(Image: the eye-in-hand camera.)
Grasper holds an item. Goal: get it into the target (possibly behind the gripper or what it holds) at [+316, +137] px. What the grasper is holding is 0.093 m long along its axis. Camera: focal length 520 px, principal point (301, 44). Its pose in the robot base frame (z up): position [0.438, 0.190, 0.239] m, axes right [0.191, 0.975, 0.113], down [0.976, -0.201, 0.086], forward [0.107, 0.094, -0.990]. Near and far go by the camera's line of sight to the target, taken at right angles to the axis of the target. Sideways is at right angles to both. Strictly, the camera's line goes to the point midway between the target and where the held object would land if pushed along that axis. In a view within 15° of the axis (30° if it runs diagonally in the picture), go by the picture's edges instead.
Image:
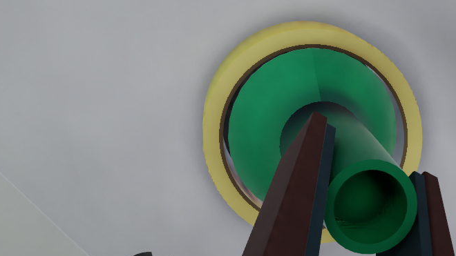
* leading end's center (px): (312, 131)
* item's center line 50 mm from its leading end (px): (335, 164)
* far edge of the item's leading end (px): (351, 203)
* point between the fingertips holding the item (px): (357, 175)
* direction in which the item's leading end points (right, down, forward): [-0.12, -0.04, 0.99]
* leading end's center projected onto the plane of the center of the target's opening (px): (311, 128)
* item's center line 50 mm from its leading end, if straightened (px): (334, 171)

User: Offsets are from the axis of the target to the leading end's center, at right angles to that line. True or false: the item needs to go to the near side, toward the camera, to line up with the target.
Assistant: False

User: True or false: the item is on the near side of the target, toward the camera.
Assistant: True

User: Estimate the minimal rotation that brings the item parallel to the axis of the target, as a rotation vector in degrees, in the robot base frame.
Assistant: [1, 2, 0]

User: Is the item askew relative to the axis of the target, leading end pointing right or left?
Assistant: left

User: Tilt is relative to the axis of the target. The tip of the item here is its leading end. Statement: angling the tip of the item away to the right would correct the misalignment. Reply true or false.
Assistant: true

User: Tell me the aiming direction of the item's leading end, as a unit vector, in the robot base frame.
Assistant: [0.04, -0.02, -1.00]

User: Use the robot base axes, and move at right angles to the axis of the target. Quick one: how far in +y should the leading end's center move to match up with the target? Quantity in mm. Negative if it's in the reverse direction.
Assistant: 1.4

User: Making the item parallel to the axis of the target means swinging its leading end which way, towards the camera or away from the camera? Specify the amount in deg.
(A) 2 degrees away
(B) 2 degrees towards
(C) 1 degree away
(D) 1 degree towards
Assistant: B

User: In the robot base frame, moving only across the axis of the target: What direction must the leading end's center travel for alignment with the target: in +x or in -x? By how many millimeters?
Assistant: +x, 4.4 mm

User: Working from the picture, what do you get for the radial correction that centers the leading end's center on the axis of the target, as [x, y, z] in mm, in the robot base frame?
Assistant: [4.4, 1.4, 0.0]
